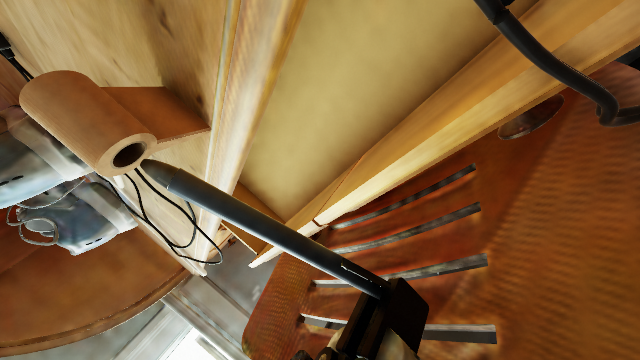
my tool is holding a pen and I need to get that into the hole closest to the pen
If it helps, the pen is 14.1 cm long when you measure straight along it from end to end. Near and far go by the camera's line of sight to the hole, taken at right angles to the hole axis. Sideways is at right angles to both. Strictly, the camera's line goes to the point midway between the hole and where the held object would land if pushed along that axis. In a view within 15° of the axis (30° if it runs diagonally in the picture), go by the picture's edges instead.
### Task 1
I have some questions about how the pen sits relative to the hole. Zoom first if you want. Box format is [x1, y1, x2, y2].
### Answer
[100, 100, 250, 250]
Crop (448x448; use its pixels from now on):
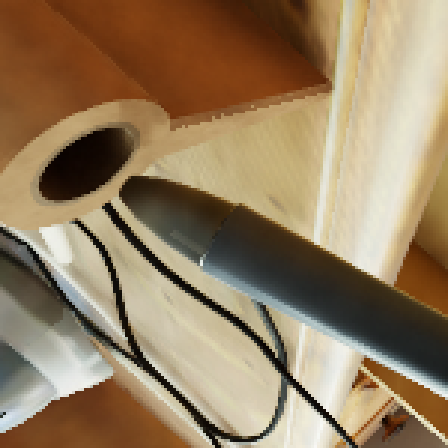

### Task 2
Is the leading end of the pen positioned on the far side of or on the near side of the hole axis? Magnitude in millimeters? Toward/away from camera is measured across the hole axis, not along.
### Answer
far side, 4 mm

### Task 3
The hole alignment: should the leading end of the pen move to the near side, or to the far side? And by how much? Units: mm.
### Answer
near side, 4 mm

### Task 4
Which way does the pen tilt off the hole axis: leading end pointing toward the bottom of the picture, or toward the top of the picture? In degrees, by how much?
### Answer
down, 14 degrees

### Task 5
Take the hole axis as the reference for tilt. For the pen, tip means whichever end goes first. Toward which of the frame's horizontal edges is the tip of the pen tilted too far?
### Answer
Toward the bottom edge

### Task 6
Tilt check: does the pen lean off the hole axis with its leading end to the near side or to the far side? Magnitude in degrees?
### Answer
near side, 7 degrees
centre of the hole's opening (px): (88,164)
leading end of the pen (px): (124,184)
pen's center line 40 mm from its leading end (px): (416,340)
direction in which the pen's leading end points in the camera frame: [-0.81, -0.52, -0.26]
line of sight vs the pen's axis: 72 degrees
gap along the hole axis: 2 mm
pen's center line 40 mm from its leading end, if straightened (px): (370,398)
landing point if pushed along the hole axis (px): (109,171)
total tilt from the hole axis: 15 degrees
